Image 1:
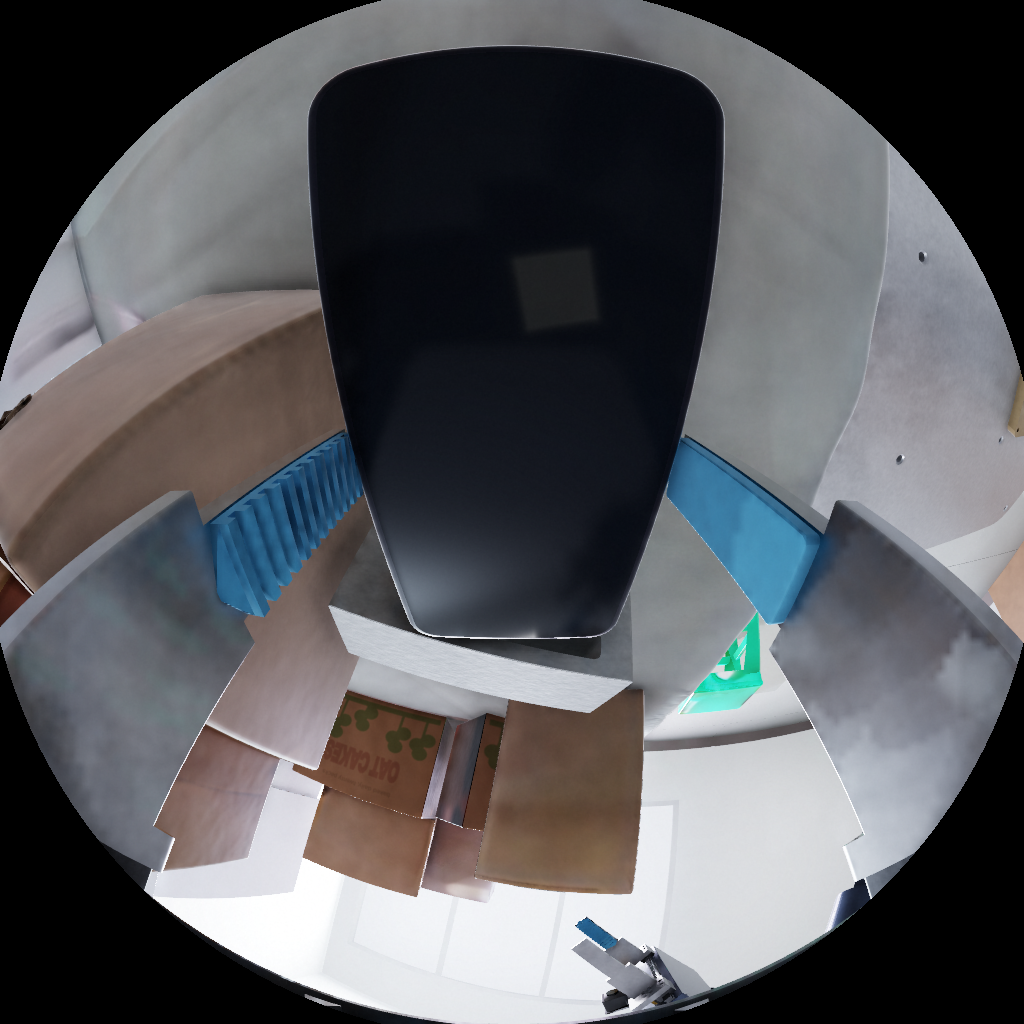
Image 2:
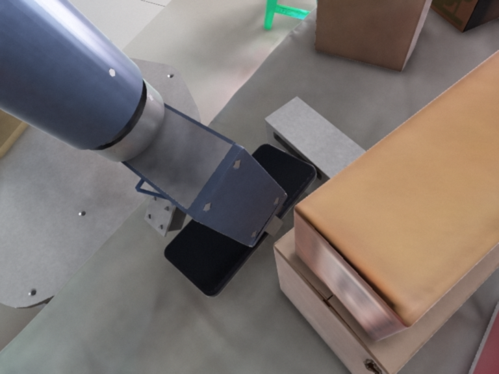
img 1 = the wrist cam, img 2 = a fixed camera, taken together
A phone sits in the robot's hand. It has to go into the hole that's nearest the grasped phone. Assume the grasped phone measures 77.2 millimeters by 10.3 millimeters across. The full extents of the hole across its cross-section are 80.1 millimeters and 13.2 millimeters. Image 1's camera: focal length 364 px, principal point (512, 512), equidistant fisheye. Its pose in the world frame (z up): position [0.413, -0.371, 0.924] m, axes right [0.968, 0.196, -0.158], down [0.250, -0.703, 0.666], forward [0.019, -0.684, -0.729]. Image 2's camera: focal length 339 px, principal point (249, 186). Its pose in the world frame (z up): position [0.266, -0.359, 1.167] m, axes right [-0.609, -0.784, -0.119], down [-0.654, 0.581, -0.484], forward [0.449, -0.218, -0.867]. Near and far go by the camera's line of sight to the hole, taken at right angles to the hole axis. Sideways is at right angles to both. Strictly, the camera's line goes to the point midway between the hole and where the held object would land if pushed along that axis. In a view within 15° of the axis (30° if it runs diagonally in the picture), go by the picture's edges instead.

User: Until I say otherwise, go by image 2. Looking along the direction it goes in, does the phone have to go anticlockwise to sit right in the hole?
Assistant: No
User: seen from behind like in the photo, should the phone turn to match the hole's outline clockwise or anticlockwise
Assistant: clockwise
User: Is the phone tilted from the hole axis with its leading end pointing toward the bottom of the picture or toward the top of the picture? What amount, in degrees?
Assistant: up, 11 degrees
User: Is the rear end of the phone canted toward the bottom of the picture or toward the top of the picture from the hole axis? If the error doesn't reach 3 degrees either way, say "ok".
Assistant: down
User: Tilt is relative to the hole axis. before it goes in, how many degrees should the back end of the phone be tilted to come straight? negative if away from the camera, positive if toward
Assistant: -4°
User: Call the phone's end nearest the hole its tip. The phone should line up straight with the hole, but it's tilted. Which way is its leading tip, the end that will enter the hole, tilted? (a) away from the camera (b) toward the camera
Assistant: a
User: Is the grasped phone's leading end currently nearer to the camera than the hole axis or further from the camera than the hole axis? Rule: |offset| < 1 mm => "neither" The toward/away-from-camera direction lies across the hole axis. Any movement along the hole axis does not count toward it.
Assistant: nearer
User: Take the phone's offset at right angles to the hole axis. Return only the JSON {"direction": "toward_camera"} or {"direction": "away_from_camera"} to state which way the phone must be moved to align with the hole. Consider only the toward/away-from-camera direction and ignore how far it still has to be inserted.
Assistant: {"direction": "away_from_camera"}
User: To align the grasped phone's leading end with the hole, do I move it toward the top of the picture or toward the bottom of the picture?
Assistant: down
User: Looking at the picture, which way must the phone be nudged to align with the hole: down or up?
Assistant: Down
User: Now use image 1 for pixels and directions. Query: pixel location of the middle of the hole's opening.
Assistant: (510, 627)
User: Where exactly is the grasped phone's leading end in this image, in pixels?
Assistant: (513, 629)
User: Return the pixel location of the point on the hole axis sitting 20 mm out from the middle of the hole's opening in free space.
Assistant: (520, 602)
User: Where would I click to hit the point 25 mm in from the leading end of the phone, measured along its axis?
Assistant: (513, 591)
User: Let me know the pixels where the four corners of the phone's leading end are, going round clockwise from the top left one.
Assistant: (428, 617), (597, 618), (600, 638), (425, 637)
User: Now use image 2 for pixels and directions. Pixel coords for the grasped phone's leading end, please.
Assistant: (291, 156)
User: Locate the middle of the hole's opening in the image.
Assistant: (296, 155)
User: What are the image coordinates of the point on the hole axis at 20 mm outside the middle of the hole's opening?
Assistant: (282, 165)
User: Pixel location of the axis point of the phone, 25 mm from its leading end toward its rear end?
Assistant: (276, 172)
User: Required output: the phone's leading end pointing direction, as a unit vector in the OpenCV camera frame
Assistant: [0.64, -0.71, 0.28]
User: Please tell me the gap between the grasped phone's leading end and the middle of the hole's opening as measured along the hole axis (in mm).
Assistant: 7 mm
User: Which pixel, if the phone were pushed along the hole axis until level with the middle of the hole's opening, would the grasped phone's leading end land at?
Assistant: (296, 152)
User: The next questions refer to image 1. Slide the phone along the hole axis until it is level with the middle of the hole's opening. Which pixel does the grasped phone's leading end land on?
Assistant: (509, 638)
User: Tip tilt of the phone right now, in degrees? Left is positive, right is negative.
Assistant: -12°
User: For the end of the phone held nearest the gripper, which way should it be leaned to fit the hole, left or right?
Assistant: right
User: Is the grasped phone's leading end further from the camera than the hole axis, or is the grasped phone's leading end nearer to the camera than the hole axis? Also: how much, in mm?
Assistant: nearer, 5 mm
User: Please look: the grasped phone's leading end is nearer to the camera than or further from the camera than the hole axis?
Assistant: nearer
